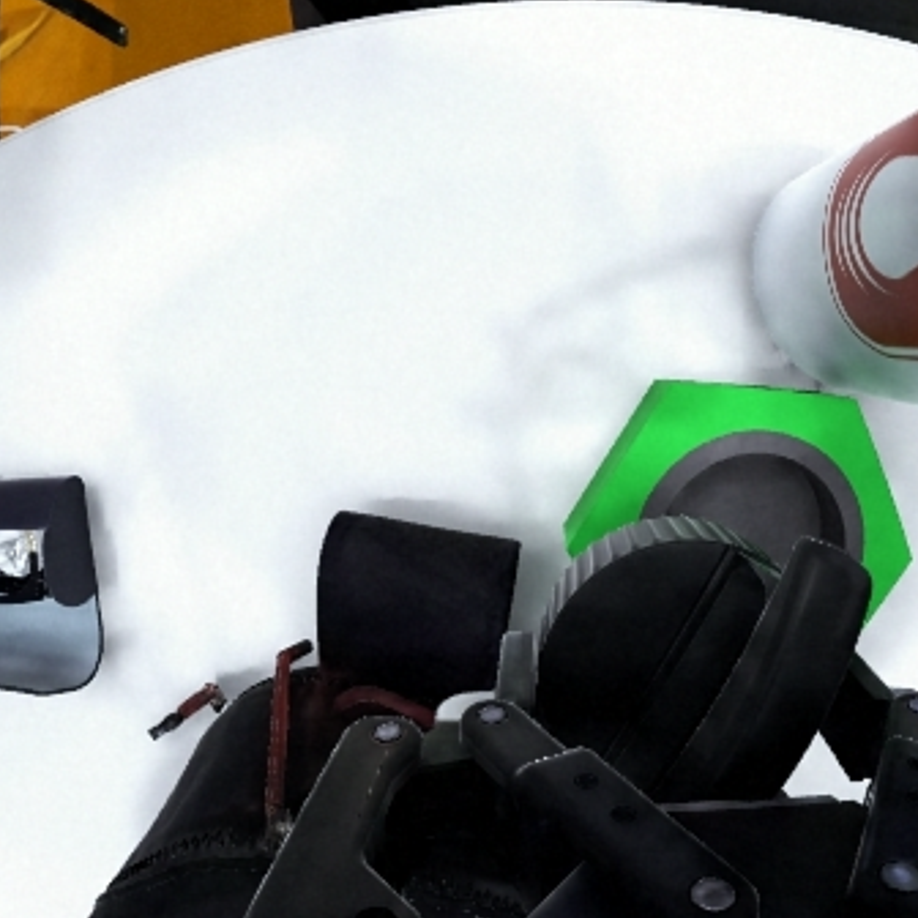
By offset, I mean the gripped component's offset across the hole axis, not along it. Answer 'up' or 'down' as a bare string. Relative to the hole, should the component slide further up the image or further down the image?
up
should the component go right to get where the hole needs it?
yes
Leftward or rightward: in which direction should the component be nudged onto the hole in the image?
Rightward
